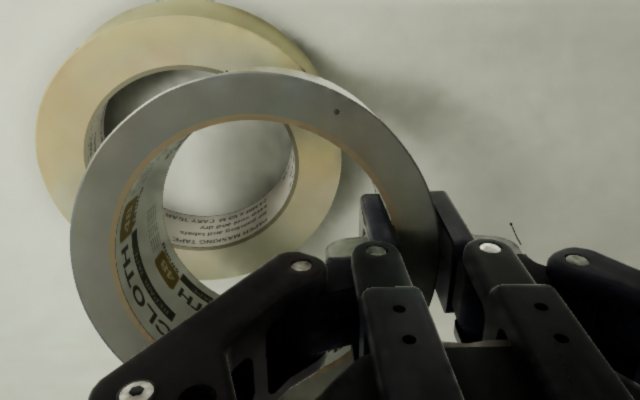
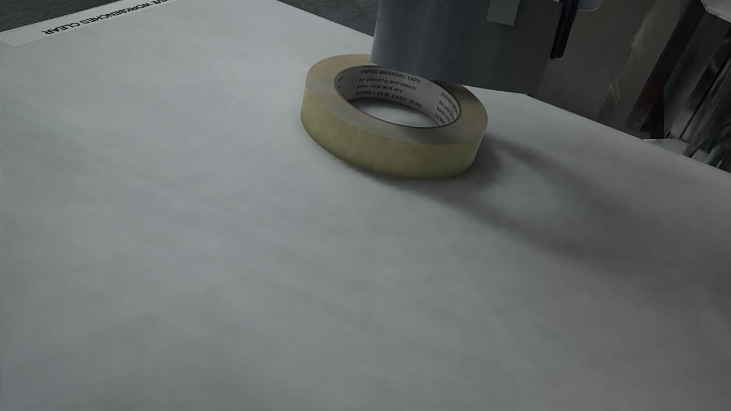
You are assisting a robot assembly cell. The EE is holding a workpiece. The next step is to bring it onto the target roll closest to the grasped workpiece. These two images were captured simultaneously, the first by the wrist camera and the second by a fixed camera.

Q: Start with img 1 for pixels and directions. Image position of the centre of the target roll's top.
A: x=194, y=167
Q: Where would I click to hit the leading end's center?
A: x=269, y=210
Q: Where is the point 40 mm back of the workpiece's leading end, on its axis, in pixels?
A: x=259, y=249
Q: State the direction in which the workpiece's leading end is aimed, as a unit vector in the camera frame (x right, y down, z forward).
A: [-0.02, -0.26, 0.96]
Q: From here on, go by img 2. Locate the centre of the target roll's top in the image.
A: x=398, y=94
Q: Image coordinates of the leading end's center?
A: x=454, y=75
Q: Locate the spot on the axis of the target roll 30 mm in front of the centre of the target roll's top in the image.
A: x=410, y=49
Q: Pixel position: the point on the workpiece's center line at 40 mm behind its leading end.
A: x=469, y=5
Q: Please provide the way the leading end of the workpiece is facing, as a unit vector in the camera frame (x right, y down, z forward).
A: [-0.17, 0.94, 0.31]
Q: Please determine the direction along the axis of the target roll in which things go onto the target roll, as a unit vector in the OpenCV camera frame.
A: [-0.21, 0.79, 0.57]
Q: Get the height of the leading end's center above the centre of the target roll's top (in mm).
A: 23.3 mm
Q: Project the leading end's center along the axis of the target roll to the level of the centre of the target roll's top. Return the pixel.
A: x=442, y=110
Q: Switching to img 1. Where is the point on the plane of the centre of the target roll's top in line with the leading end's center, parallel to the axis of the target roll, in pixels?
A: x=268, y=178
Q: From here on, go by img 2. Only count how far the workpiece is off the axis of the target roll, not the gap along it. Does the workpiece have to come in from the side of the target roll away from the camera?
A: No
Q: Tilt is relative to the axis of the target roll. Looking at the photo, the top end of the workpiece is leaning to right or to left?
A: left
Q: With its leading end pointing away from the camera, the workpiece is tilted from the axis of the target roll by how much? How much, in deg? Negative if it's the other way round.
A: -17.0
